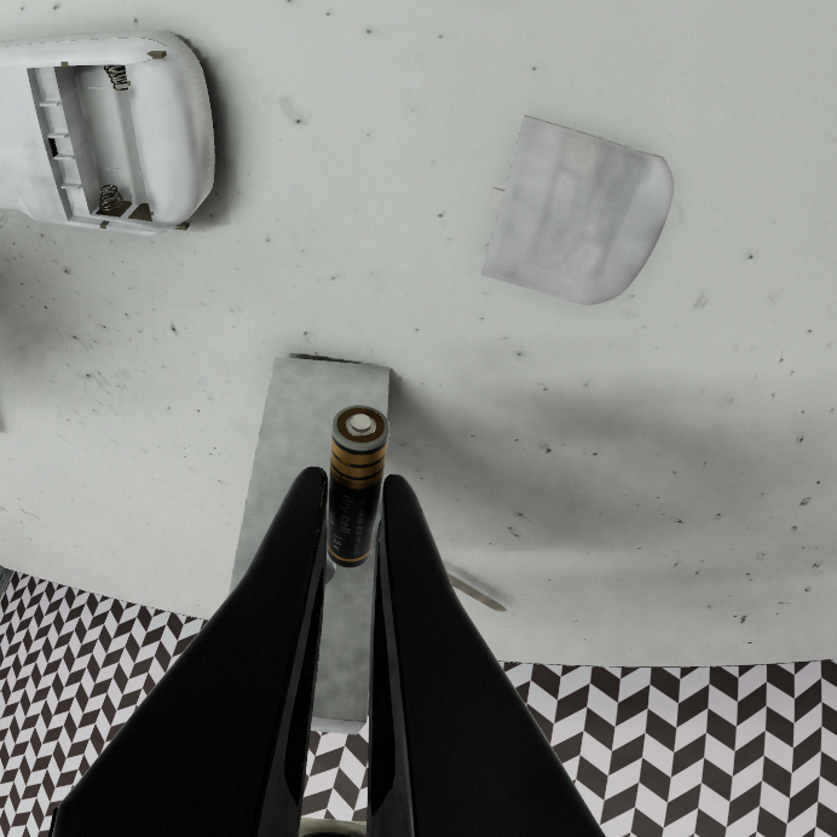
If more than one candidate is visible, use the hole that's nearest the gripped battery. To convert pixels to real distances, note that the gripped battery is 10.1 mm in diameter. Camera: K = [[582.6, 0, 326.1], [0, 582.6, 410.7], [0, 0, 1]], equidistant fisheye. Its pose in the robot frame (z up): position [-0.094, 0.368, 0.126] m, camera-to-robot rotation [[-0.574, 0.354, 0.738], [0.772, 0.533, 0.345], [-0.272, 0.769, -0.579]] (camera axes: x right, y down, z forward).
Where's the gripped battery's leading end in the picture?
(348, 551)
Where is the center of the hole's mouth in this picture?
(312, 566)
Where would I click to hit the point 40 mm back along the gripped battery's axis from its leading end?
(360, 434)
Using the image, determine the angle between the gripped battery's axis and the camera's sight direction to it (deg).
30.8 degrees
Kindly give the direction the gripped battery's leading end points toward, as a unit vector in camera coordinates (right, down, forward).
[-0.02, 0.70, 0.71]
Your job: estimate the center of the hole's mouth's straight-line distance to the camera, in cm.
15.3 cm
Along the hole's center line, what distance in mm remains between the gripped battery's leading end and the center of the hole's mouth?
18 mm
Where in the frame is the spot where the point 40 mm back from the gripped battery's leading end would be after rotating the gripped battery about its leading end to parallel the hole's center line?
(361, 459)
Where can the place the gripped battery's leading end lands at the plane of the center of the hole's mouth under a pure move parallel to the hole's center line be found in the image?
(345, 578)
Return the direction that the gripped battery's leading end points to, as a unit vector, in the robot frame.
[0.79, 0.60, 0.13]
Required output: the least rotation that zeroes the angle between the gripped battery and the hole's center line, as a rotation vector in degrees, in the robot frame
[-4, 6, -2]
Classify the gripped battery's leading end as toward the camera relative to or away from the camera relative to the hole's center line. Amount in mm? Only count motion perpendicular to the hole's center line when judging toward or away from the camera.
toward, 3 mm
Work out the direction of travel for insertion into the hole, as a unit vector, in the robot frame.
[0.81, 0.58, 0.00]
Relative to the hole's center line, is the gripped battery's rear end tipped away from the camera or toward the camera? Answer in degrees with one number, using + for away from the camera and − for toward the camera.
7.7
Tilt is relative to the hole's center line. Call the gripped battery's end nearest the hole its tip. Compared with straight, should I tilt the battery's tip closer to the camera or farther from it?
Farther from the camera.
